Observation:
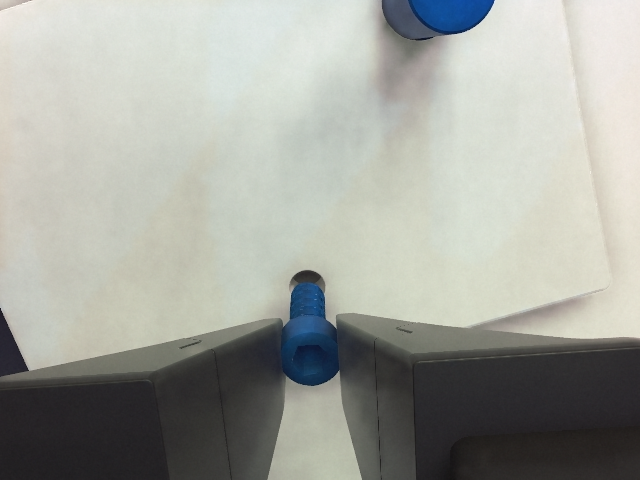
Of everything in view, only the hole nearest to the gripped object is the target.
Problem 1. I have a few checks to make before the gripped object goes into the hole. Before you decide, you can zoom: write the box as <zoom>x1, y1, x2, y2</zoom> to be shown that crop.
<zoom>220, 230, 370, 380</zoom>
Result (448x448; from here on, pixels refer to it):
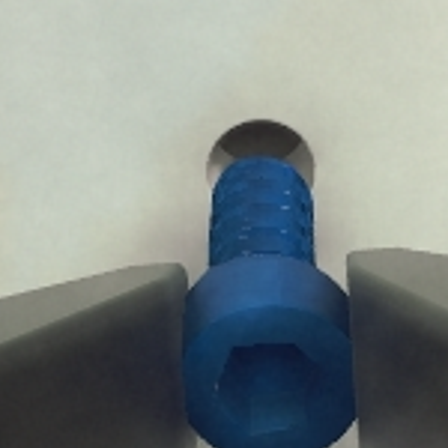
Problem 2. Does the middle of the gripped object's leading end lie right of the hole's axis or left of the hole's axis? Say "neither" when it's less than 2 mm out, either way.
neither
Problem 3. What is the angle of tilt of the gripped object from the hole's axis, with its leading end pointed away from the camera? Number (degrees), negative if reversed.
-5
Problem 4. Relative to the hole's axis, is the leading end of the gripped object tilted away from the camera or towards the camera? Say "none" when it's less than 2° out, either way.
towards
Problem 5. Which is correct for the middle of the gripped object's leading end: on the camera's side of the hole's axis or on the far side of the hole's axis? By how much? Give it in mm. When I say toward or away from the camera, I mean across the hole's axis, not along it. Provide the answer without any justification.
camera's side, 2 mm
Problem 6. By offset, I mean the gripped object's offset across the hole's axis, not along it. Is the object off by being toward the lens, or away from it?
Toward the lens, 2 mm.
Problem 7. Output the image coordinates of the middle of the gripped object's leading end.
(262, 200)
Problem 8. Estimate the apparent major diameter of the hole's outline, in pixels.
106 px
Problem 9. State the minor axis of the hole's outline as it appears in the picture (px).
100 px
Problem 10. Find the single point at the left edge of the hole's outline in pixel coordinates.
(206, 173)
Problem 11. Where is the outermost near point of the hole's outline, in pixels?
(259, 121)
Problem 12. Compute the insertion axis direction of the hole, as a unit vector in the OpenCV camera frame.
[-0.03, -0.28, 0.96]
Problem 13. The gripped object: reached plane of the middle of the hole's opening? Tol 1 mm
no
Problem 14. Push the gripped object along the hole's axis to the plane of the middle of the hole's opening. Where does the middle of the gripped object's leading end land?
(261, 154)
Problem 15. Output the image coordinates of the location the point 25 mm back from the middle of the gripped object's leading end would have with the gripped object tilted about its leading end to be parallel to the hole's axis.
(265, 336)
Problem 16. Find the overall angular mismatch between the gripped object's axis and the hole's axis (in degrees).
5°
